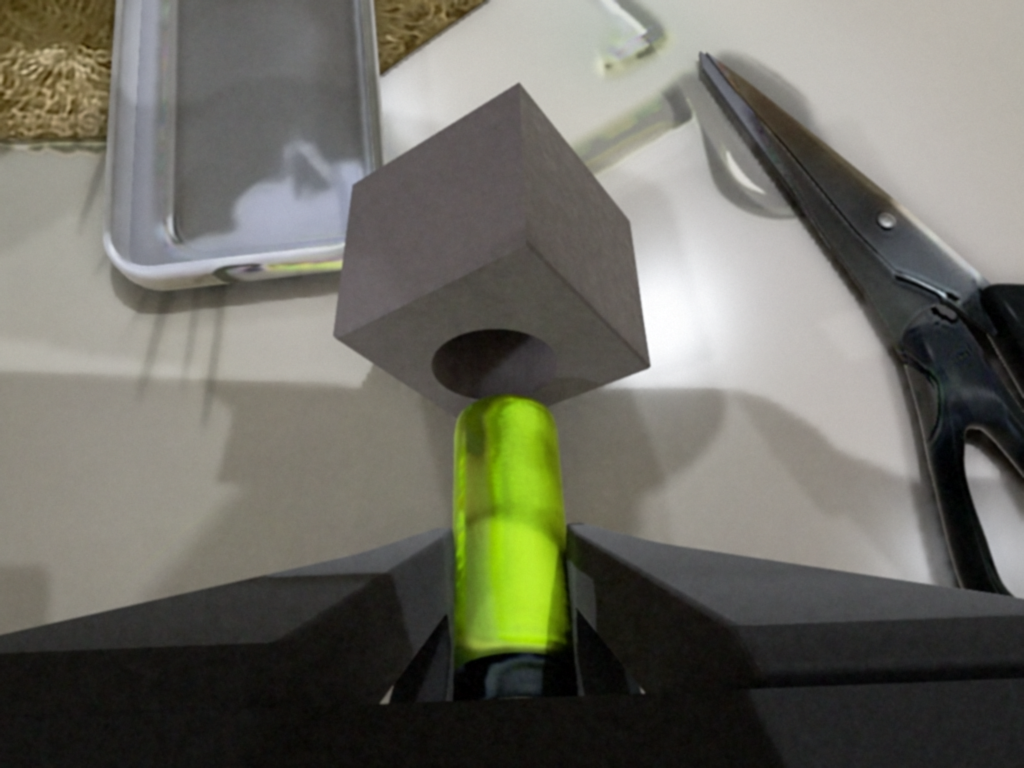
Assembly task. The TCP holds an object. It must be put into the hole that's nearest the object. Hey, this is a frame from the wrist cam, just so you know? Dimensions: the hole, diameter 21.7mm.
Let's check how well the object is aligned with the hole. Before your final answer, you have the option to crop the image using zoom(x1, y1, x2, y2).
zoom(310, 158, 920, 768)
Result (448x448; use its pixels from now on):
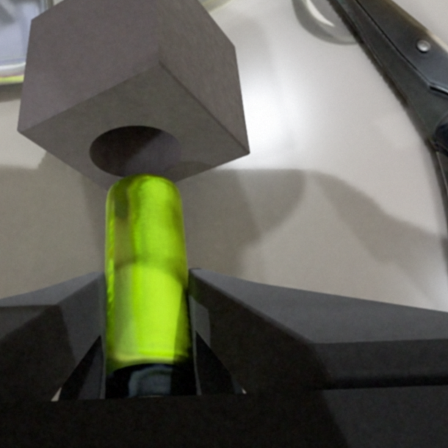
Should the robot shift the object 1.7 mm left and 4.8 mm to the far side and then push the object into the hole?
Not yet. That move goes the wrong way. Tilt the object's rear end 6.3° to the far side, pivoting on its leading end. Shift the object 1.7 mm left and 4.8 mm to the near side. Then push it straight in.
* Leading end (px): (143,193)
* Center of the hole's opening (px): (135,153)
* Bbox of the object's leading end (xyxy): [107, 170, 179, 214]
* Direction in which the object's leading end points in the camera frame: [-0.03, -0.77, 0.63]
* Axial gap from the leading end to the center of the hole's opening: 8.1 mm
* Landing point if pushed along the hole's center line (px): (143,164)
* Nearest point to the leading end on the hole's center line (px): (136,183)
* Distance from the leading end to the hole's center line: 5.0 mm
